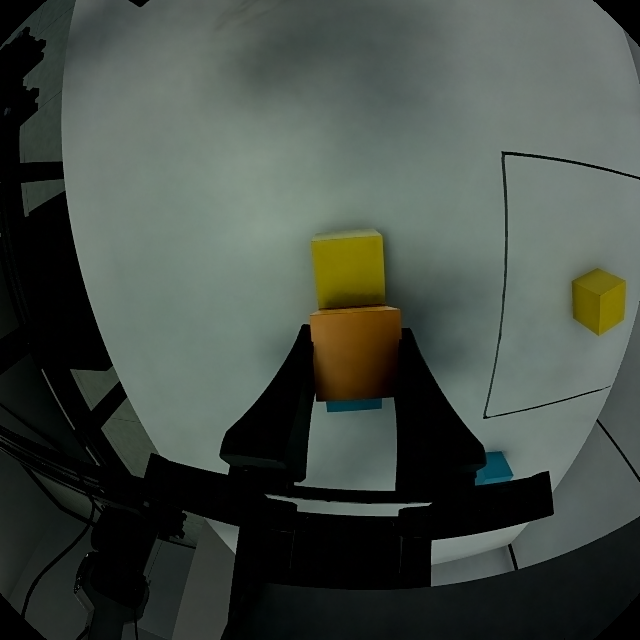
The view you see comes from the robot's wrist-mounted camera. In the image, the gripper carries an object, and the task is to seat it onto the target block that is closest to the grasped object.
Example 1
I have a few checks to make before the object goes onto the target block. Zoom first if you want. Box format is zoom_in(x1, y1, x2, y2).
zoom_in(260, 260, 420, 420)
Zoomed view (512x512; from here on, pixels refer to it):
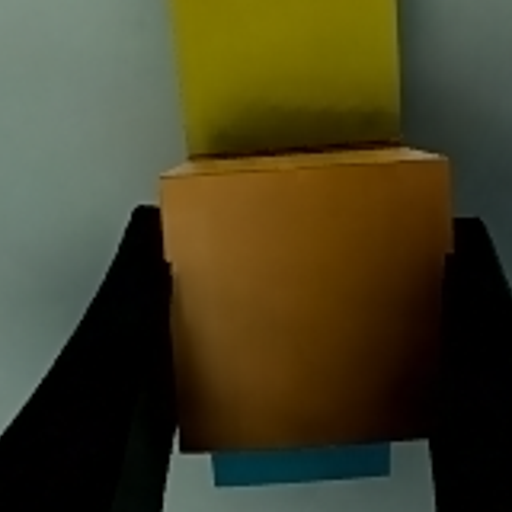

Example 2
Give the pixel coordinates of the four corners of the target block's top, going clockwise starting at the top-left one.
(185, 157), (402, 139), (405, 326), (207, 342)

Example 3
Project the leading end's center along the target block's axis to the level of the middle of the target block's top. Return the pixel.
(299, 234)

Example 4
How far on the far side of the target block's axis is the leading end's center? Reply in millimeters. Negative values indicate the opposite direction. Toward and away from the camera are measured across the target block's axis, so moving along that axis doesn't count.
-2.6

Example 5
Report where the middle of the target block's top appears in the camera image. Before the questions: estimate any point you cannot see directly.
(301, 246)

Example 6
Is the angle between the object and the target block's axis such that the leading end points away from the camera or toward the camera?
away

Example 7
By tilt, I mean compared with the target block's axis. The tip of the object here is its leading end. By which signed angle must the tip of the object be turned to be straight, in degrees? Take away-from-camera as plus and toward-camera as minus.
-19°

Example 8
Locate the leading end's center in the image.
(302, 265)

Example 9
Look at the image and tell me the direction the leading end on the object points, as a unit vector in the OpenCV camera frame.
[0.08, -0.08, 0.99]

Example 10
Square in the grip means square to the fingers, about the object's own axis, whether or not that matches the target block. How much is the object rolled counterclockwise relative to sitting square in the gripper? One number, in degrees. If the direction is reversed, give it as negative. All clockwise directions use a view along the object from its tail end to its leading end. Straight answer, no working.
5

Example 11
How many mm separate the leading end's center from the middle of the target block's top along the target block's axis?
12.8 mm

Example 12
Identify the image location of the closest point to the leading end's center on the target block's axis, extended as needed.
(304, 278)

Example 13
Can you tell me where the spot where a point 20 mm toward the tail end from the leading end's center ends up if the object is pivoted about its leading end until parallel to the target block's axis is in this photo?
(309, 324)
